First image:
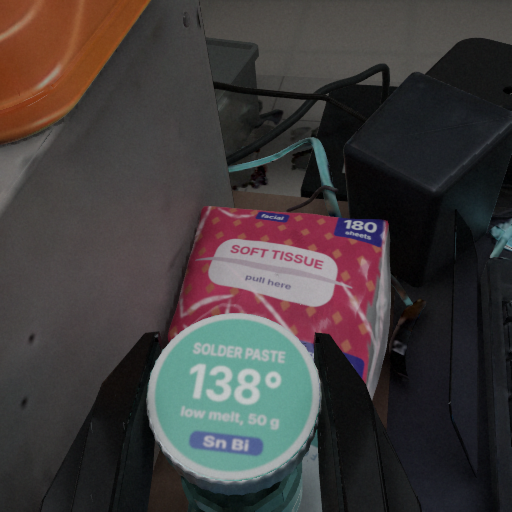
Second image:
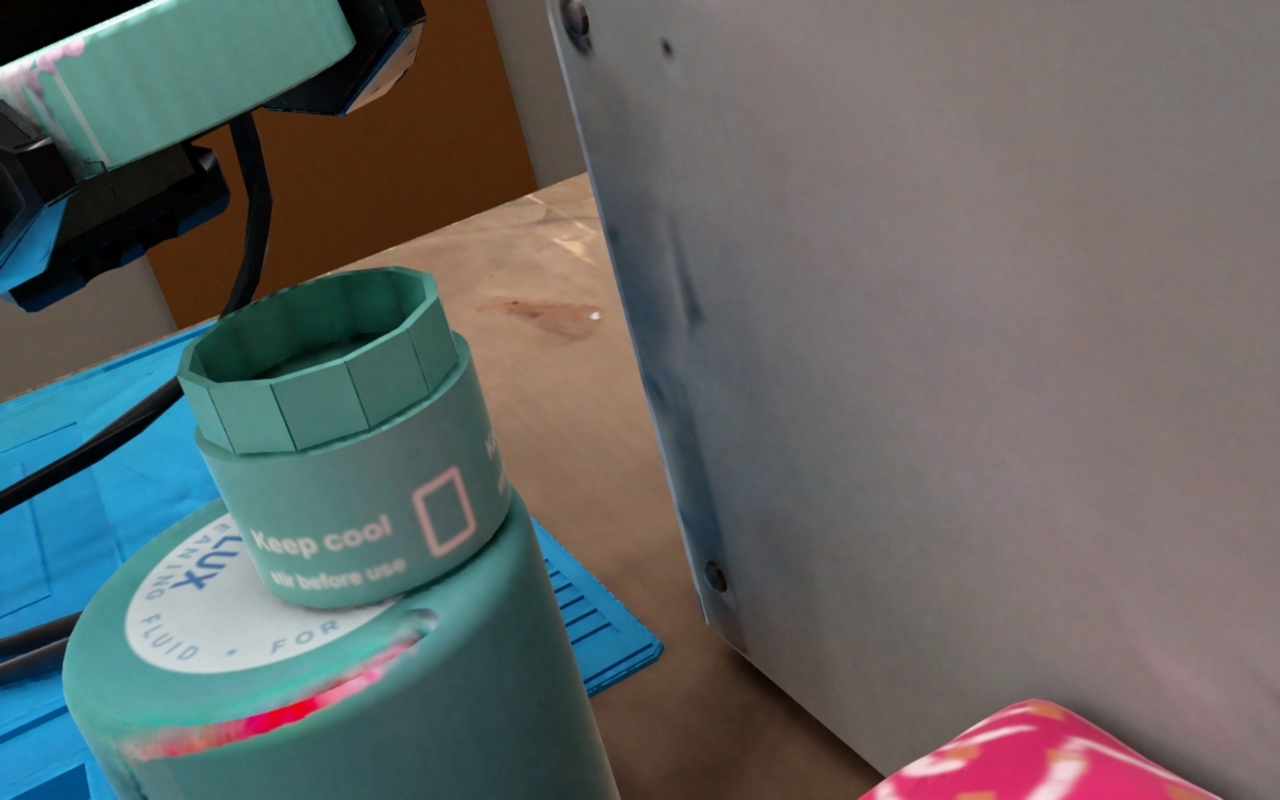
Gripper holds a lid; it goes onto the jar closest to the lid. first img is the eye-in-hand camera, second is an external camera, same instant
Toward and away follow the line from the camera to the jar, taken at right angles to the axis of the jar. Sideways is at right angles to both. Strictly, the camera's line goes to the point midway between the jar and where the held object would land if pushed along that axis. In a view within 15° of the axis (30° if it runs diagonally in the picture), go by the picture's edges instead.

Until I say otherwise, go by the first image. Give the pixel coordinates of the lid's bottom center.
x=236, y=408

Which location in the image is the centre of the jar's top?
x=237, y=450

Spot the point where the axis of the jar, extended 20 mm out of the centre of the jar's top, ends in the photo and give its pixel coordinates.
x=227, y=419

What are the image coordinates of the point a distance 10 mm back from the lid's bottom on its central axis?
x=234, y=392

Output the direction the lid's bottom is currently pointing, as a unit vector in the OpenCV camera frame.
[0.01, 0.56, 0.83]

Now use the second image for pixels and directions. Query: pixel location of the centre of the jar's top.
x=308, y=322

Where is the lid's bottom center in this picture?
x=199, y=114

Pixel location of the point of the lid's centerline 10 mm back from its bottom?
x=152, y=26

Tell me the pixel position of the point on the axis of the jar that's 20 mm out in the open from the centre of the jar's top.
x=248, y=165

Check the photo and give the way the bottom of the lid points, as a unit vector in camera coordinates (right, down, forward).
[0.36, 0.84, 0.40]

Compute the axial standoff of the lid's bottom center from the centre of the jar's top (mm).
27.1 mm

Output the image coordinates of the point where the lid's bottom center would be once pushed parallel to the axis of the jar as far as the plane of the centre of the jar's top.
x=284, y=333

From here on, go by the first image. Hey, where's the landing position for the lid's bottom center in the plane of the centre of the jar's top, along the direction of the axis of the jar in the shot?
x=248, y=452

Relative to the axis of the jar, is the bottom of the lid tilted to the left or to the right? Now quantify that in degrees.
Left, 3°

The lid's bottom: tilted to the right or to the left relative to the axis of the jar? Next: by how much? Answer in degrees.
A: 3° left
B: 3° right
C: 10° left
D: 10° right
A

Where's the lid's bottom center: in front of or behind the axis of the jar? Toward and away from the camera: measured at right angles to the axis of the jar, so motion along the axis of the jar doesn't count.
In front

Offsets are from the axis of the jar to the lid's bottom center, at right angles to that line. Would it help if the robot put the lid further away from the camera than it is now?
Yes

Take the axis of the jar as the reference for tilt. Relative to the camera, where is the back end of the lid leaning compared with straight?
Toward the camera

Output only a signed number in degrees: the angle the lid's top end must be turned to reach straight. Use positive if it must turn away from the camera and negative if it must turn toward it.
8

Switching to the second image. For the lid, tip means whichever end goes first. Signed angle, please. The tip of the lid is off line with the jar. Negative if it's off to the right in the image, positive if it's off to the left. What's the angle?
-7°

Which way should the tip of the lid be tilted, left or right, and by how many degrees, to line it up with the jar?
Left, 7 degrees
